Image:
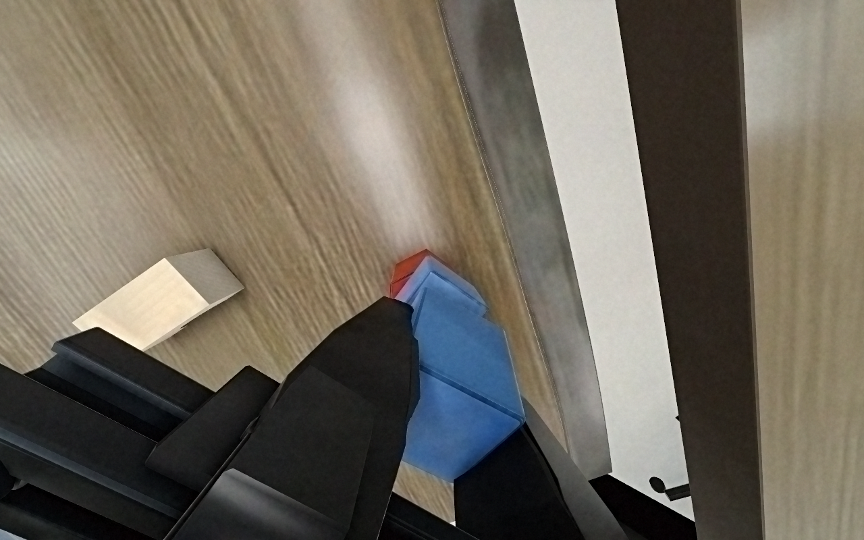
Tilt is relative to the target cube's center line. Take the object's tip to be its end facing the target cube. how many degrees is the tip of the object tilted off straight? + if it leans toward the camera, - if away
+7°
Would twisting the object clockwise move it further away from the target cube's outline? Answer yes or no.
No
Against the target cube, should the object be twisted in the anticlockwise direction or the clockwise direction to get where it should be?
clockwise
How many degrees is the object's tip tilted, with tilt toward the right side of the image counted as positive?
12°
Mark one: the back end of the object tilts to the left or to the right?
left
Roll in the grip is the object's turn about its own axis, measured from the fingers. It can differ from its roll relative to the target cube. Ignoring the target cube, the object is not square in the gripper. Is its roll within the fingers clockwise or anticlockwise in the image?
Anticlockwise
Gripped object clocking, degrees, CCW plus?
+8°
